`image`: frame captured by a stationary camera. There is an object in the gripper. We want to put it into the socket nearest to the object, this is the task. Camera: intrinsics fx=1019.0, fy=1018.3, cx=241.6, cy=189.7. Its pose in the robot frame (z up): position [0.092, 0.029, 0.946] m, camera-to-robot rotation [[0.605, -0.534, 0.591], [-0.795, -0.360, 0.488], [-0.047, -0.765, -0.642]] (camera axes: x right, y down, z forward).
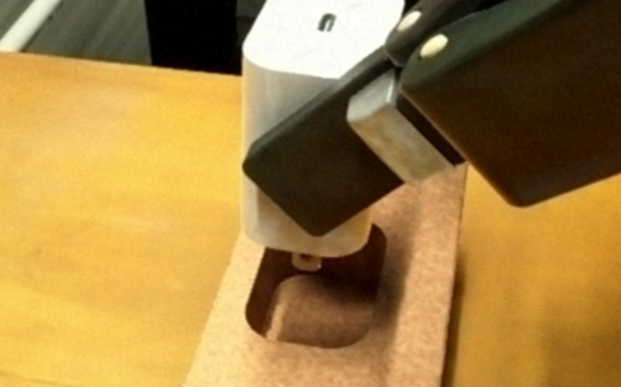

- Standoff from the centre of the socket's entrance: 8 mm
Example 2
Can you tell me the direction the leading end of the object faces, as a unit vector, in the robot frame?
[-0.10, 0.00, -1.00]
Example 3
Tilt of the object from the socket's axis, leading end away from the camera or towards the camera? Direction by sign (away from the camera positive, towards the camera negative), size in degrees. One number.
-5
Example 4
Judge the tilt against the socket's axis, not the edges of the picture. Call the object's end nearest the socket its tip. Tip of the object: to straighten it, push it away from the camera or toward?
Away
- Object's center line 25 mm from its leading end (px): [317, 160]
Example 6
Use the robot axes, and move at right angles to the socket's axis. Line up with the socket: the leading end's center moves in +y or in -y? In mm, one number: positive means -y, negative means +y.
1
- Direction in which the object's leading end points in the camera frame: [-0.01, 0.81, 0.58]
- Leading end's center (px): [311, 251]
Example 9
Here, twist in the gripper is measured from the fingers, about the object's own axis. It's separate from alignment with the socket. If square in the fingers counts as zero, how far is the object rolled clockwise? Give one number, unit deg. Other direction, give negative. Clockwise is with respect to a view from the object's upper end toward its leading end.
2
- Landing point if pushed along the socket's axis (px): [311, 275]
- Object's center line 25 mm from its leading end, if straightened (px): [311, 165]
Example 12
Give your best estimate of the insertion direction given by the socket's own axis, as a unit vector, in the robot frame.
[0.00, 0.00, -1.00]
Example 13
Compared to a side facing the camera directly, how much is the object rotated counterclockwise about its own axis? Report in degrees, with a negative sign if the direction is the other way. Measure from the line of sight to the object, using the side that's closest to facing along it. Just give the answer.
-9
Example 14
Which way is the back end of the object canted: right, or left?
It's canted right.
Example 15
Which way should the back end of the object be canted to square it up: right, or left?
It should be canted left.
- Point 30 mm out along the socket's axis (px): [318, 175]
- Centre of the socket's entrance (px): [318, 275]
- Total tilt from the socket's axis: 6°
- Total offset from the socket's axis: 2 mm
